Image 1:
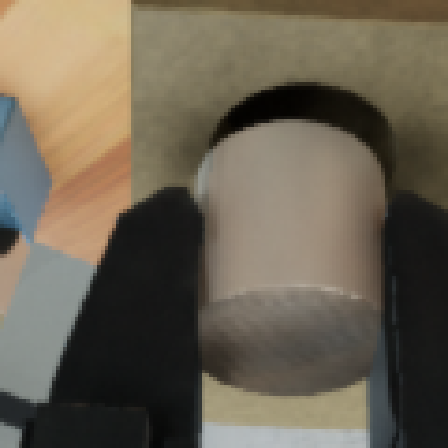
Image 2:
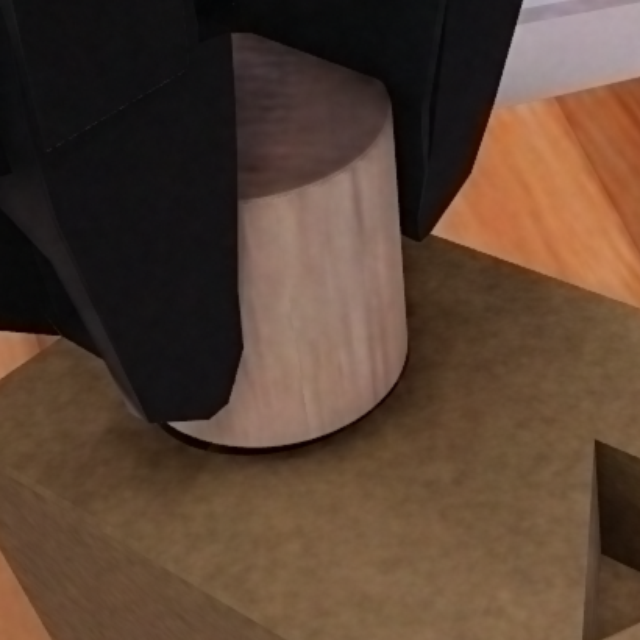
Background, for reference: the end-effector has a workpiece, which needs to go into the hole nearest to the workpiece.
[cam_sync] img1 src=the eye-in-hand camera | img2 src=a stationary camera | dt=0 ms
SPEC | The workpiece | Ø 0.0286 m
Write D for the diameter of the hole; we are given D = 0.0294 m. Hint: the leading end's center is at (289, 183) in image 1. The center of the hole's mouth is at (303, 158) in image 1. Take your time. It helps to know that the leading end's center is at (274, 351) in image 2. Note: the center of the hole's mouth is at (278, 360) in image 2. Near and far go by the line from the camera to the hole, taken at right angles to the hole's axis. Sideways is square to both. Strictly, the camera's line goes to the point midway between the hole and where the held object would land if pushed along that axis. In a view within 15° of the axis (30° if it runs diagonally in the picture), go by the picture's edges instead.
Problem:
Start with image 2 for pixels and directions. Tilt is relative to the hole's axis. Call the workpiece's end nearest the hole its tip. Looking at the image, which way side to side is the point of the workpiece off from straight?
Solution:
Left
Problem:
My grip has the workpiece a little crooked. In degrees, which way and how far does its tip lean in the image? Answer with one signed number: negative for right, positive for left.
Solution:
5°
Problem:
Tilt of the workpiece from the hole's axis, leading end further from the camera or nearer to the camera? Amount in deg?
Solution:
further, 4°
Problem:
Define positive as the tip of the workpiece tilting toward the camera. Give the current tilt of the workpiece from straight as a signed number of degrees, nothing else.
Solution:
-4
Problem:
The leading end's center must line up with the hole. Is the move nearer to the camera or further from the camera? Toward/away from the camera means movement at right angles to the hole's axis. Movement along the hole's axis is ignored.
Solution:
further
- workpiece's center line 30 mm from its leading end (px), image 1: (290, 346)
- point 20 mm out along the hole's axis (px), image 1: (304, 249)
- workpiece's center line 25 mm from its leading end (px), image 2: (240, 156)
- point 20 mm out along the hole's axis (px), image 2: (235, 211)
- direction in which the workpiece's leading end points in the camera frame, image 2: [-0.05, 0.72, 0.69]
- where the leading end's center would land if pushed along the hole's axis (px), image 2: (281, 377)
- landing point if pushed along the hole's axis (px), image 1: (289, 168)
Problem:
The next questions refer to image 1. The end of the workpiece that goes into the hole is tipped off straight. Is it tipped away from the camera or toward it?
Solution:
toward
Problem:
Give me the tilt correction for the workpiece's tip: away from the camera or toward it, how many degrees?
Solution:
Away from the camera, 6°
